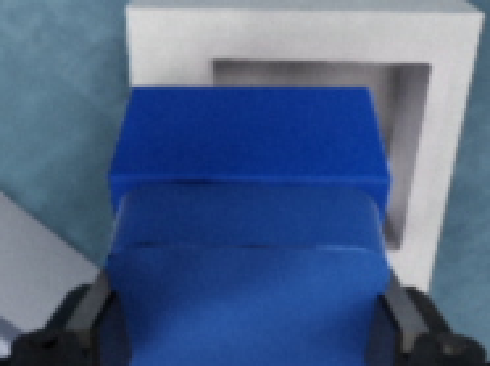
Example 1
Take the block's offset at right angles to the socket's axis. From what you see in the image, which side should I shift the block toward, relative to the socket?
The right
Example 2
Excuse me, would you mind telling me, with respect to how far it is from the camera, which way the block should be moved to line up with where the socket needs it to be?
Farther from the camera
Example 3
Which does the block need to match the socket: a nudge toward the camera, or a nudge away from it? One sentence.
It needs a nudge away from the camera.
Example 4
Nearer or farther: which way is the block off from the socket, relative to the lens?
Nearer
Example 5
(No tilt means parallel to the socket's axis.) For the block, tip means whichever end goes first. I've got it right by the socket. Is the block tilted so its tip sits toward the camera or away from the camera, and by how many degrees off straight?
Tip toward the camera, 13°
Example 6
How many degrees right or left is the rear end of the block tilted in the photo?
2° left.
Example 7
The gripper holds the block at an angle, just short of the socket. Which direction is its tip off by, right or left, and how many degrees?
Right, 2 degrees
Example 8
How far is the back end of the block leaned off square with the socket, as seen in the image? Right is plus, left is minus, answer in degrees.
-2°
